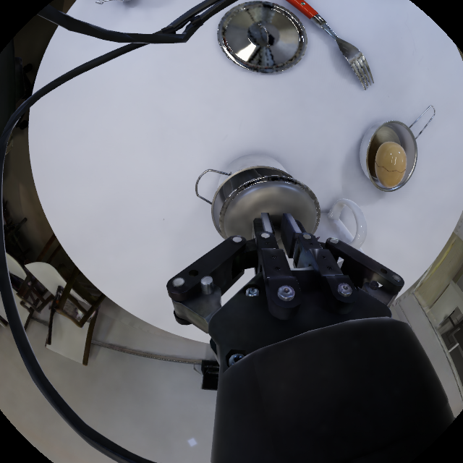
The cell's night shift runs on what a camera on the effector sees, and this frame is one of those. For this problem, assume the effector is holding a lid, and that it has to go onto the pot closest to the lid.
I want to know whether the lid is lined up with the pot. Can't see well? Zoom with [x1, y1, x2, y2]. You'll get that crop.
[150, 130, 340, 320]
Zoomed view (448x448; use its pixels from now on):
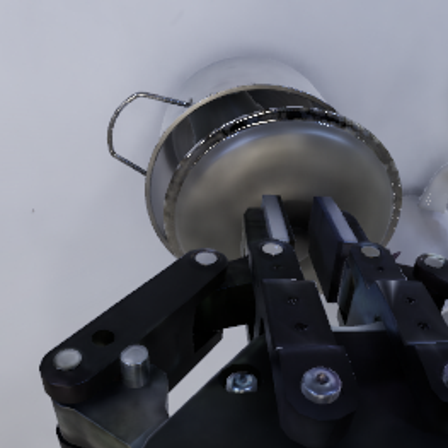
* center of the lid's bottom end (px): [285, 218]
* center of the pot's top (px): [259, 196]
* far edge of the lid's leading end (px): [303, 298]
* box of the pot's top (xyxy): [146, 85, 369, 286]
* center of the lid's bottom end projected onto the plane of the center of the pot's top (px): [281, 202]

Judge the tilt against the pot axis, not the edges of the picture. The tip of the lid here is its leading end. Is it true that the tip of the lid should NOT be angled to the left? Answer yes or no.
no

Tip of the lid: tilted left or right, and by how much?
Right by 2.3°

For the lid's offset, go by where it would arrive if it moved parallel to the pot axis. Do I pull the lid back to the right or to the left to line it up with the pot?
left

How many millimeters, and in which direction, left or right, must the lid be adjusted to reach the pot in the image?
8.0 mm, left

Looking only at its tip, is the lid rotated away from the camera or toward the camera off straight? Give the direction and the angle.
Toward the camera, 6.1°

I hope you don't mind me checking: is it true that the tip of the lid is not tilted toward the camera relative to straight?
No

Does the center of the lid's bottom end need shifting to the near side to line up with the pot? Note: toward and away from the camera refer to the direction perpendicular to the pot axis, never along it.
yes

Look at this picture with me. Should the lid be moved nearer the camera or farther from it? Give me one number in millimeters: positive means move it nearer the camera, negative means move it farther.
+5.3 mm
